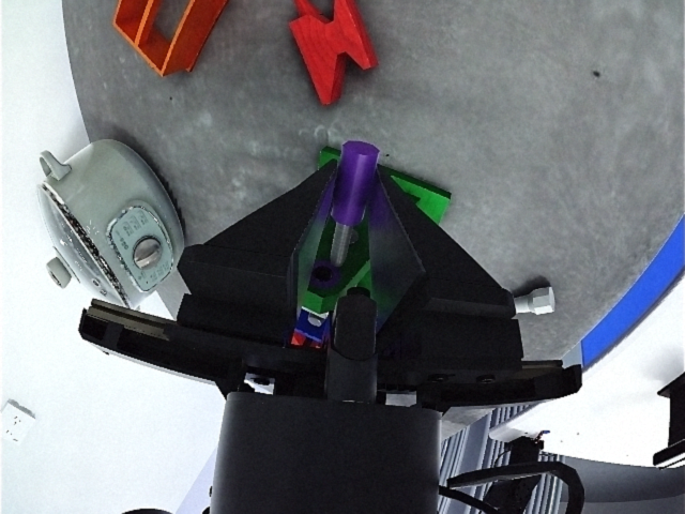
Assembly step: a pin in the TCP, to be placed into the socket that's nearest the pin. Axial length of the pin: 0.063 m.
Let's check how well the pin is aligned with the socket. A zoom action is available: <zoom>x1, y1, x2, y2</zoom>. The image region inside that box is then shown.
<zoom>300, 210, 410, 320</zoom>
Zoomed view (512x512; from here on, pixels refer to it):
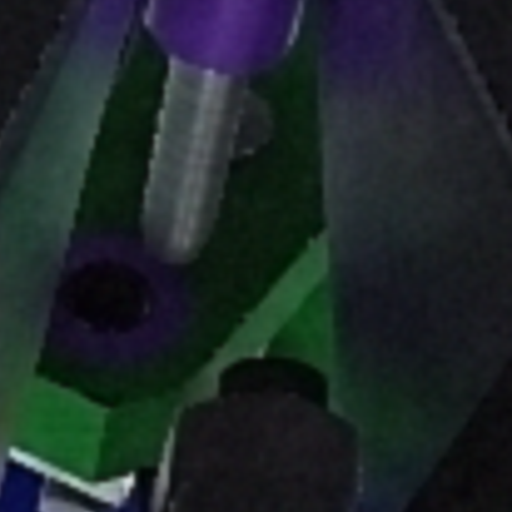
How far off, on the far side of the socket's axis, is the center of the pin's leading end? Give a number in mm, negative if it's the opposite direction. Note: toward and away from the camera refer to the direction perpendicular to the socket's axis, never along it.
7
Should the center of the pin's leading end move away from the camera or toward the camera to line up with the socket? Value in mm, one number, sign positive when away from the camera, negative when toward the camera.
-7
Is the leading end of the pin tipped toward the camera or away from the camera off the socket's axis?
Toward
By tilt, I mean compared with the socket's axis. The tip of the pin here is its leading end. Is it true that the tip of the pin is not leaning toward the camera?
No
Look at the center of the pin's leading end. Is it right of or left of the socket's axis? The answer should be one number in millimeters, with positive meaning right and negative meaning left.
6
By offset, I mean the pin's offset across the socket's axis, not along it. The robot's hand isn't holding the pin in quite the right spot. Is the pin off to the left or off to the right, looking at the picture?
It's off to the right.
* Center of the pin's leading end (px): (172, 248)
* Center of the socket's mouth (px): (109, 297)
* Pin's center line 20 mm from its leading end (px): (202, 105)
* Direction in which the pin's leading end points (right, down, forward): [-0.17, 0.74, 0.66]
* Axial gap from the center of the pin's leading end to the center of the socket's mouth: 2 mm
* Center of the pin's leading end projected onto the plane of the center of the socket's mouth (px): (169, 259)
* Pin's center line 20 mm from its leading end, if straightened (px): (199, 114)
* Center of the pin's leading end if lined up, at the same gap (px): (111, 285)
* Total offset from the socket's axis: 9 mm
